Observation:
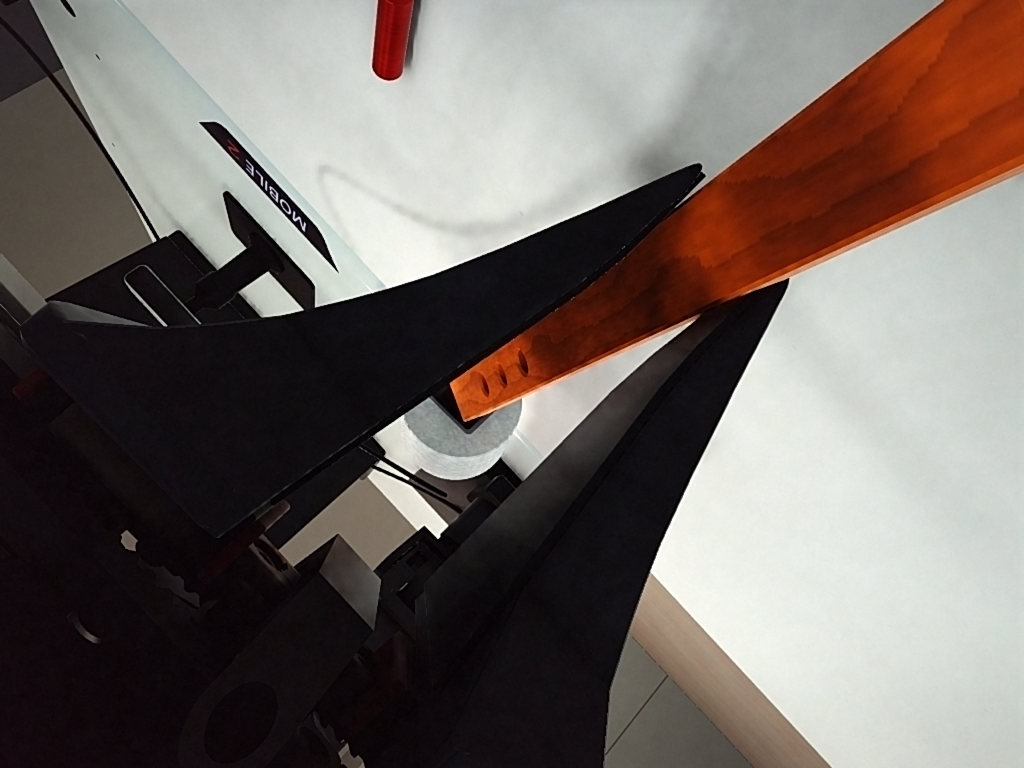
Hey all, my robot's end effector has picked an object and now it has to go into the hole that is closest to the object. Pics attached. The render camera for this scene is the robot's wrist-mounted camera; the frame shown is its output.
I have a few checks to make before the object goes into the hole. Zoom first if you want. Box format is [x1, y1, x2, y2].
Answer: [350, 300, 550, 500]
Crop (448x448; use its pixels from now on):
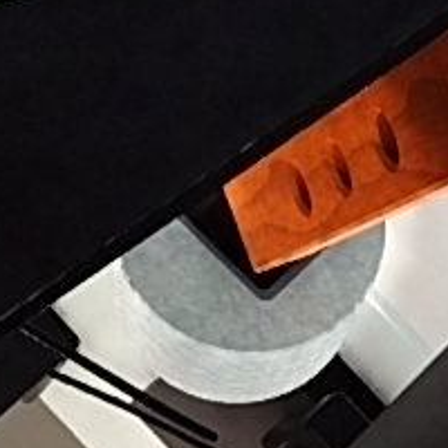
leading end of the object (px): (265, 219)
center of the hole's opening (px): (251, 221)
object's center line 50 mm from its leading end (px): (347, 170)
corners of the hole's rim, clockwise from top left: (176, 207), (239, 151), (325, 234), (263, 293)
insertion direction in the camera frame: [-0.14, 0.34, 0.93]
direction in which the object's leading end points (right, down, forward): [-0.28, 0.15, 0.95]
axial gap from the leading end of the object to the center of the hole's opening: 0.0083 m
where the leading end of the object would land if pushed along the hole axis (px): (260, 235)

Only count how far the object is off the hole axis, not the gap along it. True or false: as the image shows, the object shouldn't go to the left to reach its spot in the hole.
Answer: False

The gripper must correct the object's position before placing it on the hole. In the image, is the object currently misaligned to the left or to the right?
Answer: To the right

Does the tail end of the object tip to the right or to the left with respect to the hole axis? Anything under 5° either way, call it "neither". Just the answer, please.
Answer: right

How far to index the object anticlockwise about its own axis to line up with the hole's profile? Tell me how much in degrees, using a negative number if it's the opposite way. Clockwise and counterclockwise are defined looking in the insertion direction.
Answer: 22.7

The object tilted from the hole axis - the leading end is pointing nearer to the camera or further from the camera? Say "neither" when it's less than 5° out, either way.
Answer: further

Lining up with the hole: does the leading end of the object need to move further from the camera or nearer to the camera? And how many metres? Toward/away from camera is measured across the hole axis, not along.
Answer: further, 0.0020 m

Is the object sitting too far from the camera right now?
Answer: No
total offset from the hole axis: 0.0030 m
